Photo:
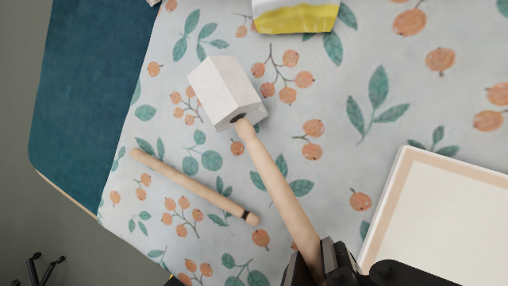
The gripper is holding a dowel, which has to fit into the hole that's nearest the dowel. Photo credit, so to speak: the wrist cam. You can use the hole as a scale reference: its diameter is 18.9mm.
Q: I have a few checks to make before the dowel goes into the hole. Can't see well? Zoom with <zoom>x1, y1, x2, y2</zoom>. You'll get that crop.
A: <zoom>200, 90, 300, 190</zoom>
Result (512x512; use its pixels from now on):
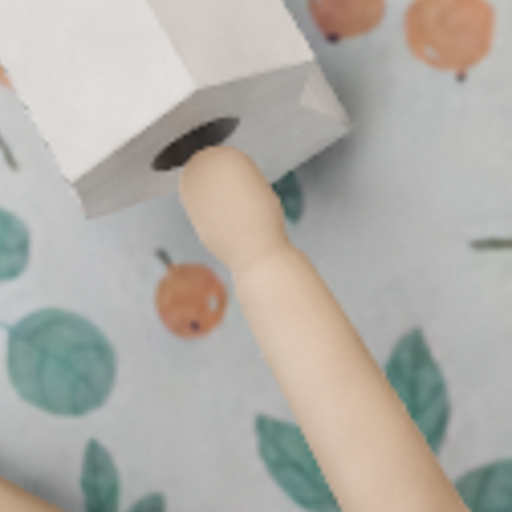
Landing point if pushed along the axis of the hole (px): (190, 132)
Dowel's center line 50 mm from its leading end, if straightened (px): (344, 401)
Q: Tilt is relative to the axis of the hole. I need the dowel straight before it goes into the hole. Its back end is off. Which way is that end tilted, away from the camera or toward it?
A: Toward the camera.
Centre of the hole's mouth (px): (195, 144)
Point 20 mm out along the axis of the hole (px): (248, 235)
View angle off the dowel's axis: 60 degrees
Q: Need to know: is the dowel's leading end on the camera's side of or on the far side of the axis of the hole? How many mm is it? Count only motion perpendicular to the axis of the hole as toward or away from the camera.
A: Unclear from this view: probably between 10.0 mm to the camera's side and 2.0 mm to the far side. A closer look or another angle would help.
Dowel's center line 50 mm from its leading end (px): (339, 396)
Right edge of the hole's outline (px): (239, 119)
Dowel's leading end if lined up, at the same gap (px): (207, 165)
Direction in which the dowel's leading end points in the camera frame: [-0.46, -0.81, 0.37]
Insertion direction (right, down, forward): [-0.50, -0.86, 0.11]
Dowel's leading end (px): (203, 154)
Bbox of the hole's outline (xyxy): [150, 116, 239, 171]
